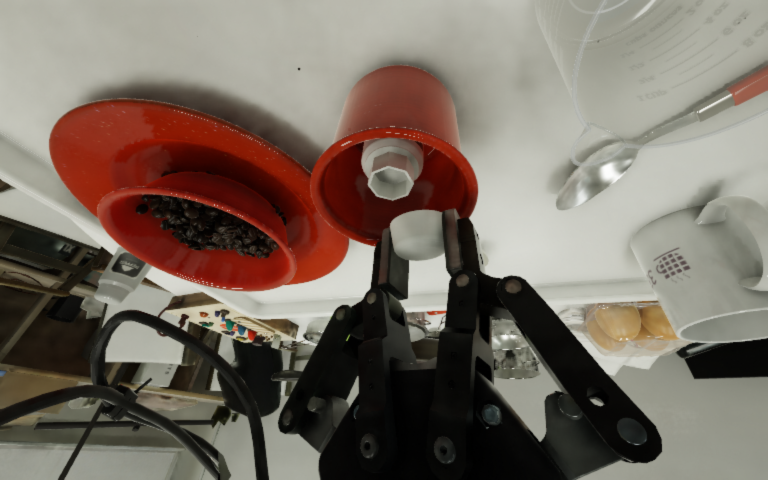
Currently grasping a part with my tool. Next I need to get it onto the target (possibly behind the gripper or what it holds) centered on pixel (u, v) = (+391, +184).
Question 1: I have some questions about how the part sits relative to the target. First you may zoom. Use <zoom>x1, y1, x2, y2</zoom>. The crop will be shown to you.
<zoom>340, 90, 520, 270</zoom>
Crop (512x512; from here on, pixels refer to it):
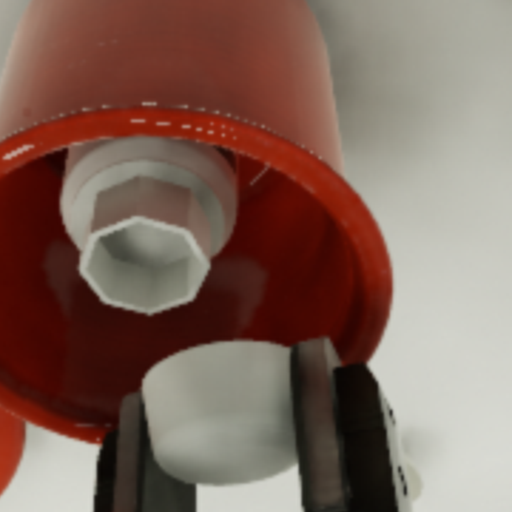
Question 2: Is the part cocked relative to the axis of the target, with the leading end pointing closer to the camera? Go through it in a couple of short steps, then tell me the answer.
If it were straight, the part would be seen about 51° from end-on
It's seen about 64° from end-on
Its tail end leans 64 - 51 = 13° farther from the camera, so its leading end points closer to the camera
So: yes
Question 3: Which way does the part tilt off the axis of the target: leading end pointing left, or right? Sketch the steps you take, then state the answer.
Leading end at (224, 382)
10 mm back along its center line: (230, 429)
If it were straight, that would be at (224, 424)
The difference has a component of 6.5 px right
At about 5.38 px/mm, that's 6.5 / 5.38 = 1.2 mm
Its tail end leans asin(1.2 / 10) = 7° that way, so its leading end points left
So: left
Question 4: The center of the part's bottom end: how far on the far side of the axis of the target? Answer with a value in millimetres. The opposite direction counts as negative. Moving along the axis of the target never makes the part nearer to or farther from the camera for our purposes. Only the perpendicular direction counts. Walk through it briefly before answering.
Leading end at (224, 382), target at (145, 268)
Gap along the axis ≈ 20.9 mm
Pushed straight on, it lands at (224, 304)
Its miss has a component of 33.4 px farther from the camera
Scale that way ≈ 3.55 px/mm
Offset = 33.4 / 3.55 = 9.4 mm
So: 9.4
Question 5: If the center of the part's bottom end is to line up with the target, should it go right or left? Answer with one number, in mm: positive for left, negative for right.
16.5
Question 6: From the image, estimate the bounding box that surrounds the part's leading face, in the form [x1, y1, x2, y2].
[141, 340, 309, 417]
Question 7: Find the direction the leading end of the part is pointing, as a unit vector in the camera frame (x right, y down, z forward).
[-0.06, -0.91, 0.40]
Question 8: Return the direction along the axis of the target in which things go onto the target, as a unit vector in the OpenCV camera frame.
[0.07, -0.81, 0.58]
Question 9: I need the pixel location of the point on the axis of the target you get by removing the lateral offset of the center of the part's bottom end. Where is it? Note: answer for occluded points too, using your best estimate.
(138, 347)
